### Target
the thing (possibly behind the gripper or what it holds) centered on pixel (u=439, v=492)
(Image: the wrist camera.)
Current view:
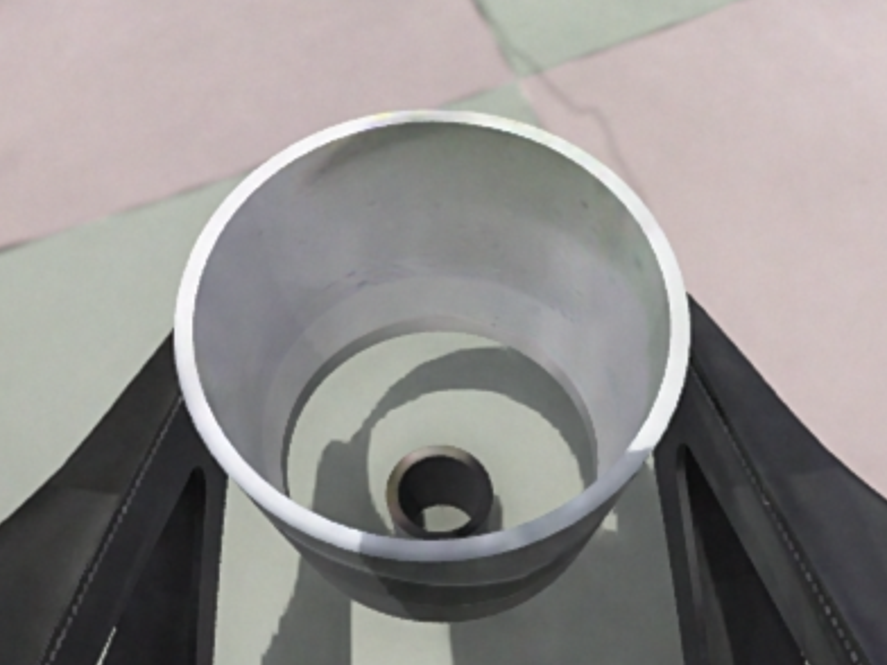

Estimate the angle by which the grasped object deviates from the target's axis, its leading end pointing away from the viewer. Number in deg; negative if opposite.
1
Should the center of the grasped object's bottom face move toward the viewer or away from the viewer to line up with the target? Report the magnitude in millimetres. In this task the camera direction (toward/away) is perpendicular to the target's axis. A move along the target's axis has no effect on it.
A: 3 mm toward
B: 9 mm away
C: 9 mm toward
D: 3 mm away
A
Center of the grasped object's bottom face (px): (440, 464)
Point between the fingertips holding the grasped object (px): (435, 335)
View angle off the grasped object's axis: 17°
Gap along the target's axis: 6 mm
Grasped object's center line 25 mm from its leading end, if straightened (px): (436, 411)
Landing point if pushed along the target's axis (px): (440, 474)
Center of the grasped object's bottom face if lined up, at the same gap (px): (438, 482)
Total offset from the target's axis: 3 mm
